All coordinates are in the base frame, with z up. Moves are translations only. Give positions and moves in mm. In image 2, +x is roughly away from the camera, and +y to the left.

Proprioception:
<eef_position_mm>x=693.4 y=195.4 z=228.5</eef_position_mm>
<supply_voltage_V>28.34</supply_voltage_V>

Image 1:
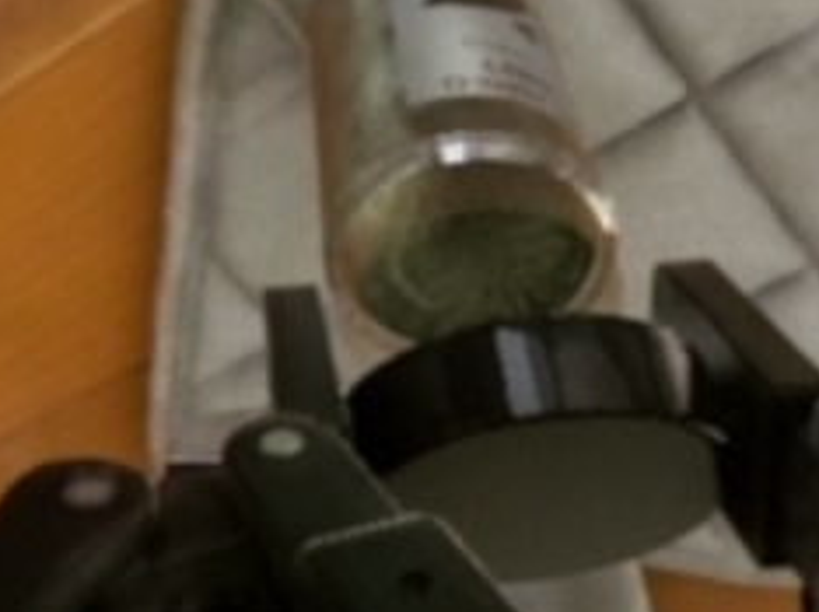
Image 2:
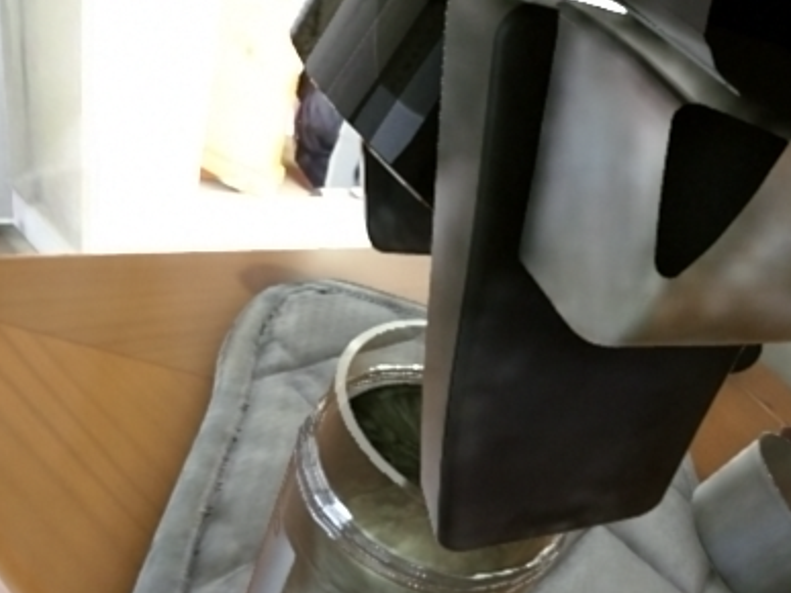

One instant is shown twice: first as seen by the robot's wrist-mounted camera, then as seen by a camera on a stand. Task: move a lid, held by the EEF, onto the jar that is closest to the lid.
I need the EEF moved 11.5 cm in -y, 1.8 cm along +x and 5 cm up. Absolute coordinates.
x=711.4 y=80.4 z=278.5
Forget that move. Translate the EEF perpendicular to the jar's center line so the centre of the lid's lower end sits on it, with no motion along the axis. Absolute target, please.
x=697.9 y=186.2 z=228.5
